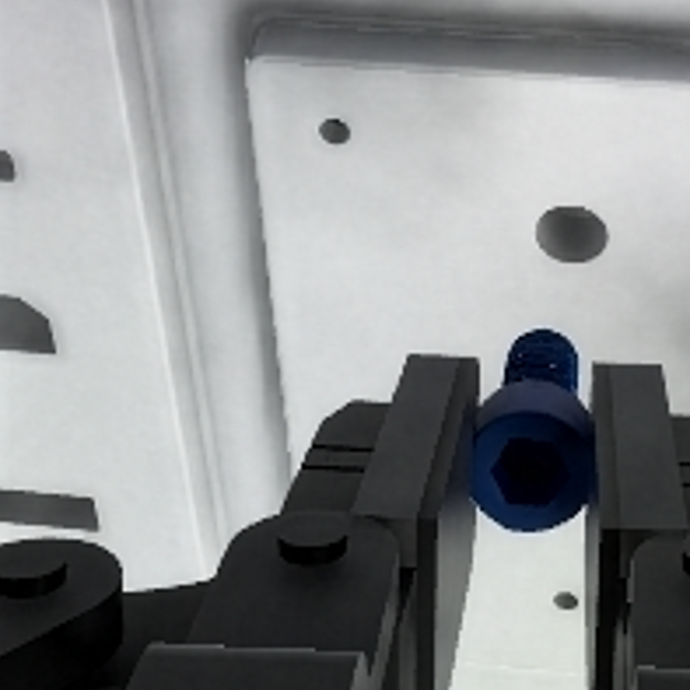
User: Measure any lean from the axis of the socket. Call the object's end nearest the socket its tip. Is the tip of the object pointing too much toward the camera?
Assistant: No

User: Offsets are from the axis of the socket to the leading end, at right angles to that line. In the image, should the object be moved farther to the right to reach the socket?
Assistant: Yes
